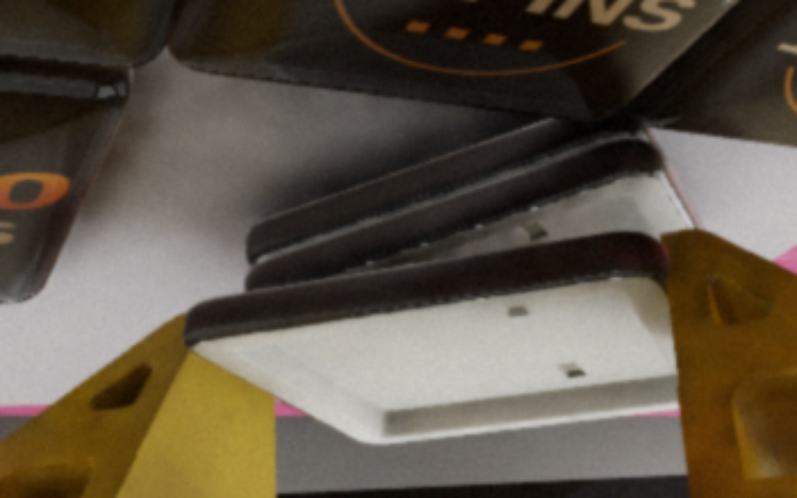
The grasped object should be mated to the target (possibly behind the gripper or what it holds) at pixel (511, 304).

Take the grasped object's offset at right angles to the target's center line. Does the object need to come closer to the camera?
No.
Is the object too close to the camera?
Yes.
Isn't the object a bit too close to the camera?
Yes
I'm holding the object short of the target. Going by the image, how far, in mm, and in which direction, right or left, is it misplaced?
4 mm, left
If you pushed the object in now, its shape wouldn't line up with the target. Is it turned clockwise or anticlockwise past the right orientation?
It's turned clockwise past it.
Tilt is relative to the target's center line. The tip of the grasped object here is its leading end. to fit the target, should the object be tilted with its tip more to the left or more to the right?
left
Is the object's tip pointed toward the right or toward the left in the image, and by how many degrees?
Toward the right, 8°
